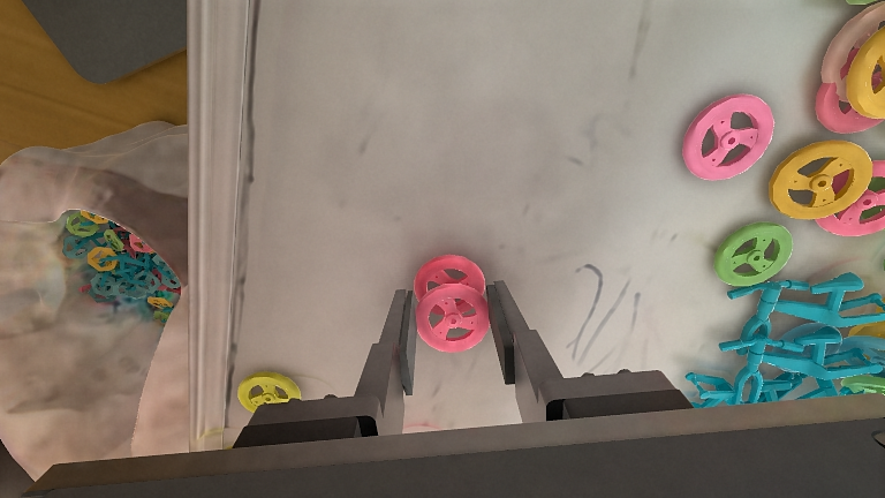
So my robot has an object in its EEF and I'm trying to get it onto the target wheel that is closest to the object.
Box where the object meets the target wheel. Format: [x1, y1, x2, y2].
[380, 280, 540, 440]
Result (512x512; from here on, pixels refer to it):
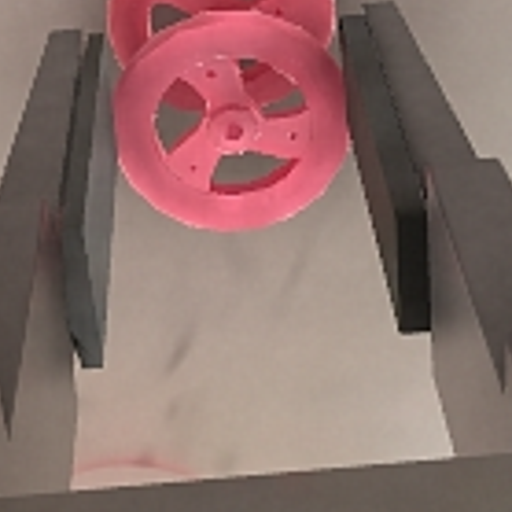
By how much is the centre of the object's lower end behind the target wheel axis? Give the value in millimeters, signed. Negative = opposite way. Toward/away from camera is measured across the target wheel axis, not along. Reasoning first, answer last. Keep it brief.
Leading end at [230, 112], target wheel at [221, 31]
Gap along the axis ≈ 10.7 mm
Pushed straight on, it lands at [226, 62]
Its miss has a component of 31.4 px away from the viewer
Scale that way ≈ 6.1 px/mm
Offset = 31.4 / 6.1 = 5.1 mm
Final answer: 5.1
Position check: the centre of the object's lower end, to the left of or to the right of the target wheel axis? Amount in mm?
Right, 0.4 mm
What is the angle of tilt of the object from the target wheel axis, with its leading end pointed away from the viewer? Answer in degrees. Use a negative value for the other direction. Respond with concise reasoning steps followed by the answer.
If it were straight, the object would be seen about 39° from end-on
It's seen about 29° from end-on
Its rear end leans 39 - 29 = 10° toward the viewer, so its leading end points away from the viewer
Final answer: 10
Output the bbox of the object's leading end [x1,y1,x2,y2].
[113, 6, 348, 213]
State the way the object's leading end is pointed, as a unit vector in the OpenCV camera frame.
[-0.02, -0.34, 0.94]
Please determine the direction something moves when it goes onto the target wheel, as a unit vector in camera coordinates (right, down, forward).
[-0.03, -0.49, 0.87]
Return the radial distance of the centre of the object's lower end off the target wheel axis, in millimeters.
5.2 mm
